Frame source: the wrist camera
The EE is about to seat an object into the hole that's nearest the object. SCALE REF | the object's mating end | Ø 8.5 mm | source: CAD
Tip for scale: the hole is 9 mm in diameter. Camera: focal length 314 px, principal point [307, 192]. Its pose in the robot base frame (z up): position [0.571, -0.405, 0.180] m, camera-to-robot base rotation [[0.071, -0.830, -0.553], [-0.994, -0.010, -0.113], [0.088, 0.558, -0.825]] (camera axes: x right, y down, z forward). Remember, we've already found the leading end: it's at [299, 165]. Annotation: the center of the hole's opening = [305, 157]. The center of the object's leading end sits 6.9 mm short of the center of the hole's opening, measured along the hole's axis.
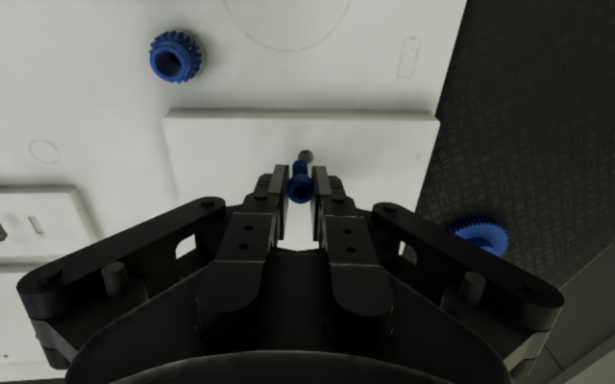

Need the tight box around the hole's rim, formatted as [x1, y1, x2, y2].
[298, 150, 313, 164]
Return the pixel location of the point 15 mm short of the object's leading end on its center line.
[300, 178]
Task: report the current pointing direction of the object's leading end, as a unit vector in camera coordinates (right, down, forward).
[-0.03, -0.52, 0.85]
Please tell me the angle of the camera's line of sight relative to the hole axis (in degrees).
28
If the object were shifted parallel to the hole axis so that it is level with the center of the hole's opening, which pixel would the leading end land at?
[299, 159]
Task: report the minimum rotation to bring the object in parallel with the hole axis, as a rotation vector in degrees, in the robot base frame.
[3, -2, 0]
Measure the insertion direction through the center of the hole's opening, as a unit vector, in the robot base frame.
[0.00, 0.00, -1.00]
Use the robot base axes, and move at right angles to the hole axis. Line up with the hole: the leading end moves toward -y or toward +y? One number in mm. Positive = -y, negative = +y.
+3.8
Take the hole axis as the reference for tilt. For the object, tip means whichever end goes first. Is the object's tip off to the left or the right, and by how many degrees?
The right, 3°
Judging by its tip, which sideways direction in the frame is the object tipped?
Right
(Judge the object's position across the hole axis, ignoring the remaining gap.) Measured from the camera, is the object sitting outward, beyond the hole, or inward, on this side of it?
Outward
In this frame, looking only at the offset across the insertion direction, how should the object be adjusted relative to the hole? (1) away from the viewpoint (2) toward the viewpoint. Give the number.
2
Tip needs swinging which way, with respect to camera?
Toward the camera.
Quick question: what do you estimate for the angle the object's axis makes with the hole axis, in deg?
4
